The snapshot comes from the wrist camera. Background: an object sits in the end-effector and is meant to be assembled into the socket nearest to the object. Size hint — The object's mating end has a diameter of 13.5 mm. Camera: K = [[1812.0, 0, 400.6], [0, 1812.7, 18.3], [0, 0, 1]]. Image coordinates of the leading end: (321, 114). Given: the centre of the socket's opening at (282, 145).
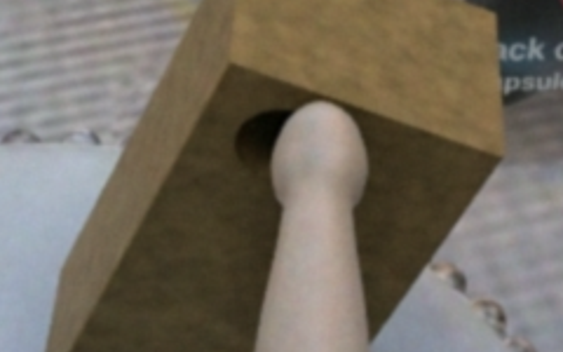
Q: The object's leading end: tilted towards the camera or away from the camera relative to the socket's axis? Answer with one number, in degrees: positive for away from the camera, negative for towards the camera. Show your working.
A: Leading end at (321, 114)
30 mm back along its center line: (315, 268)
If it were straight, that would be at (314, 267)
The difference has a component of 0.9 px away from the camera
At about 5.17 px/mm, that's 0.9 / 5.17 = 0.2 mm
Its tail end leans asin(0.2 / 30) = 0° that way
Final answer: 0
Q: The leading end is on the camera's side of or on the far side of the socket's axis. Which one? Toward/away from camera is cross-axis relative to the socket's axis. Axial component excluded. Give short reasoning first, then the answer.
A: Leading end at (321, 114), socket at (282, 145)
Gap along the axis ≈ 0.7 mm
Pushed straight in, it lands at (321, 110)
Its miss has a component of 36.6 px towards the camera
Scale that way ≈ 5.0 px/mm
Offset = 36.6 / 5.0 = 7.3 mm
Final answer: camera's side
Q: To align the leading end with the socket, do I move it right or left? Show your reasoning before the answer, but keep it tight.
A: Leading end at (321, 114), socket at (282, 145)
Gap along the axis ≈ 0.7 mm
Pushed straight in, it lands at (321, 110)
Its miss has a component of 36.7 px right
Scale that way ≈ 6.83 px/mm
Offset = 36.7 / 6.83 = 5.4 mm
Final answer: left
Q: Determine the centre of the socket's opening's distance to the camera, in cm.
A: 26.9 cm
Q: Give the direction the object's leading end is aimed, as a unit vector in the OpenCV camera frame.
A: [-0.01, -0.64, 0.77]
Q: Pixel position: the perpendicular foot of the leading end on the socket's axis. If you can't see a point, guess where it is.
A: (282, 148)
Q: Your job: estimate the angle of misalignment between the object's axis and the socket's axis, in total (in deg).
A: 1 degree
